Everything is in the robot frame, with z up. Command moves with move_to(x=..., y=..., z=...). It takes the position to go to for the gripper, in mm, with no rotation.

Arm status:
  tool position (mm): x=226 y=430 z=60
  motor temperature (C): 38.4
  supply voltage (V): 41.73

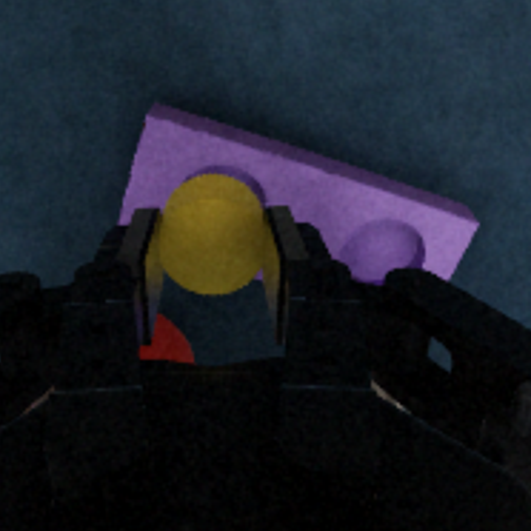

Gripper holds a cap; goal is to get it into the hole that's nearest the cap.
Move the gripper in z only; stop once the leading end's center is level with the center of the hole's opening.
move_to(x=226, y=430, z=30)

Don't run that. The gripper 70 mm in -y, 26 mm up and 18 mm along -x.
move_to(x=208, y=360, z=86)
